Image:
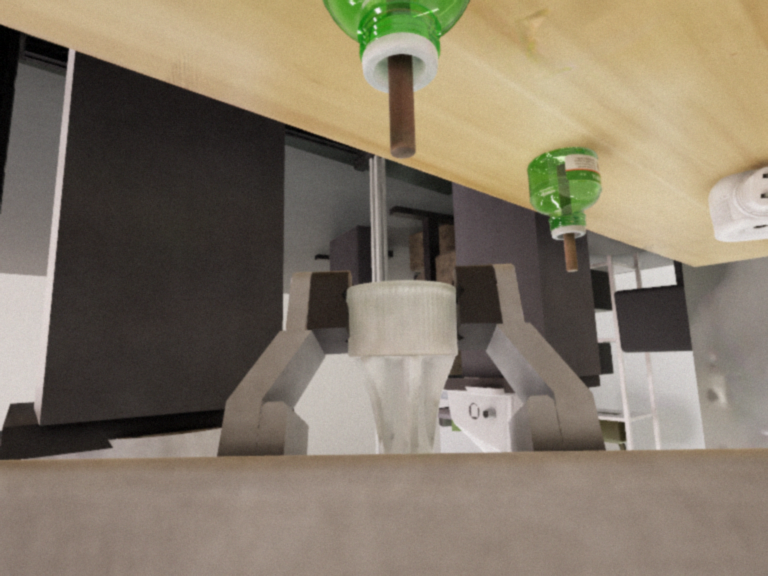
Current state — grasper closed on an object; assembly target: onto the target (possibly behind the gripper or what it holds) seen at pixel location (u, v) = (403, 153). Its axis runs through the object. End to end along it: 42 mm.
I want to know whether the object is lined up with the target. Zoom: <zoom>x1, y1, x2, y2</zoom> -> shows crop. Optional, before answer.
<zoom>280, 110, 600, 430</zoom>
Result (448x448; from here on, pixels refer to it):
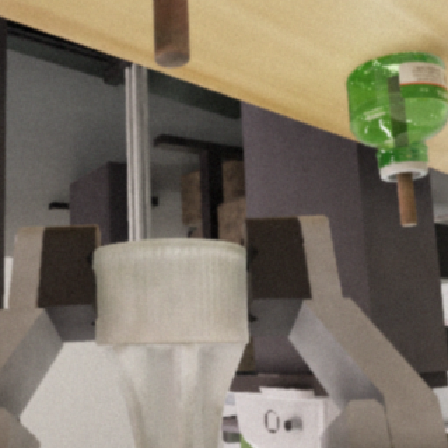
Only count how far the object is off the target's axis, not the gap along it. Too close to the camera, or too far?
Too far.
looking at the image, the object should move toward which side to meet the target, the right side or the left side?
the right side
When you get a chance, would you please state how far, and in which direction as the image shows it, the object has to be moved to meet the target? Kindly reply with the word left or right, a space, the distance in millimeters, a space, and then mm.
right 1.9 mm
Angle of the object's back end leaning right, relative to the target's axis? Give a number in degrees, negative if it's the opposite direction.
0.3
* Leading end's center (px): (168, 251)
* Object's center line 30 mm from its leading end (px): (174, 418)
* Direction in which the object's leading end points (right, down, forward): [-0.03, -0.99, 0.17]
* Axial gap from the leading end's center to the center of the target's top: 36.7 mm
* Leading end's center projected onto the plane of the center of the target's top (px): (162, 66)
